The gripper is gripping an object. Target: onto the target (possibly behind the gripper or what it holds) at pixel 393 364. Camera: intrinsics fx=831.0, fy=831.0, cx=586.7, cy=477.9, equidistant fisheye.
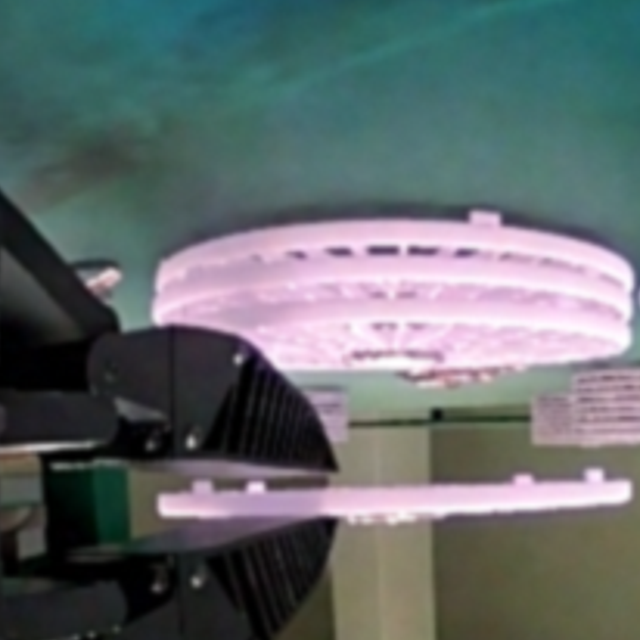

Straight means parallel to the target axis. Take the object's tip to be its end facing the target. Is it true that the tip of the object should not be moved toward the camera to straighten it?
No
